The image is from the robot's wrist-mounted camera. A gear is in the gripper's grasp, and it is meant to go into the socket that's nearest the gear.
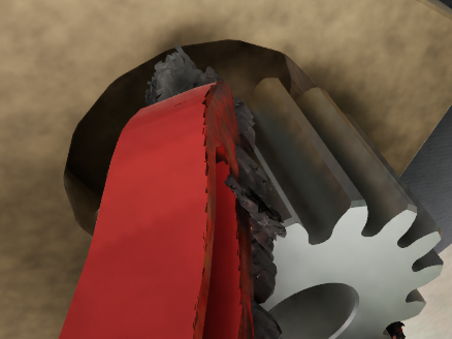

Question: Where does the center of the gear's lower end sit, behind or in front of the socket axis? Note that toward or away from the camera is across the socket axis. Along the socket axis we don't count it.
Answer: behind
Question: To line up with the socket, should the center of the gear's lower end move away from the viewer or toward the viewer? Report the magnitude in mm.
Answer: toward, 2 mm
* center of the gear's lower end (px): (235, 191)
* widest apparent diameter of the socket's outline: 274 px
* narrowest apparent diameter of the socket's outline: 205 px
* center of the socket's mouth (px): (205, 161)
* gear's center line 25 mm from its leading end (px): (303, 324)
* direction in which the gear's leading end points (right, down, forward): [-0.42, -0.60, 0.68]
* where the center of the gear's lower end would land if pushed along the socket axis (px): (220, 165)
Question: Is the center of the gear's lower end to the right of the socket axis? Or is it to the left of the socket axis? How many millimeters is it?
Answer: right, 2 mm
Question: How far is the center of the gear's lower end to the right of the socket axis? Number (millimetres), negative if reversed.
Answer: 2
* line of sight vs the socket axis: 41°
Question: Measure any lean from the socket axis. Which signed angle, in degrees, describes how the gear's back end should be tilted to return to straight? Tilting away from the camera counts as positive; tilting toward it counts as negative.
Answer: -4°
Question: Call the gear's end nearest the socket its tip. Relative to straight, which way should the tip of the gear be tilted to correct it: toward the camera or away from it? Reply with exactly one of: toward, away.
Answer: away
